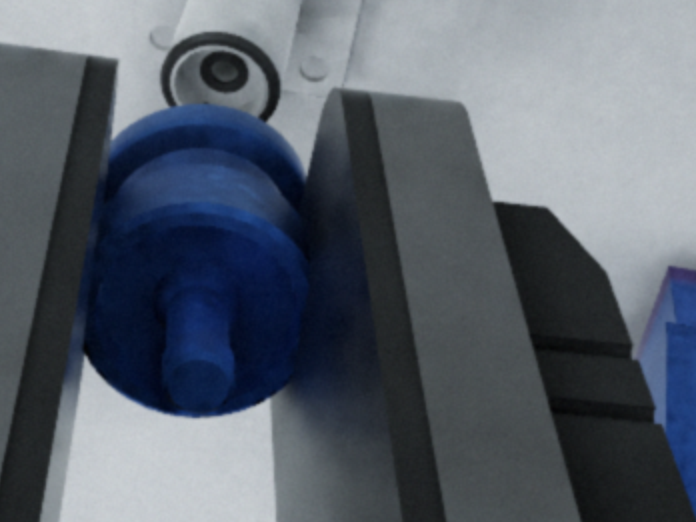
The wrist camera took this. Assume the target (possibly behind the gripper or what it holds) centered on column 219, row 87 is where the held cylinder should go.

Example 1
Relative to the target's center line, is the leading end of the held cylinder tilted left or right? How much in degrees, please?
Left, 7°

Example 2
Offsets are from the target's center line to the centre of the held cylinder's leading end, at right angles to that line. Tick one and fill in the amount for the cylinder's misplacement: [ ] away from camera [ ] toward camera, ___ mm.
Away from camera, 2 mm

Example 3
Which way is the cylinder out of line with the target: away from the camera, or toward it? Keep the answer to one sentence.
It is out of line away from the camera.

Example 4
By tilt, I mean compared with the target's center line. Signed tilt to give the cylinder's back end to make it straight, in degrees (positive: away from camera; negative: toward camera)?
+15°

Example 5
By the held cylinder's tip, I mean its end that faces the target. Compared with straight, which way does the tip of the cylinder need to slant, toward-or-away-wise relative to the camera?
Toward the camera

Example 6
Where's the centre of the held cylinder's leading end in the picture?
(197, 203)

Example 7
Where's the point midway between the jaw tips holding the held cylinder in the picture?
(199, 286)

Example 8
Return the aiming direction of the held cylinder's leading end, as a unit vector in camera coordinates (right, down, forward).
[0.00, -0.42, 0.91]

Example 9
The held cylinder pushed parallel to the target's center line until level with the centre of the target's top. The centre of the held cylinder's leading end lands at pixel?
(222, 118)
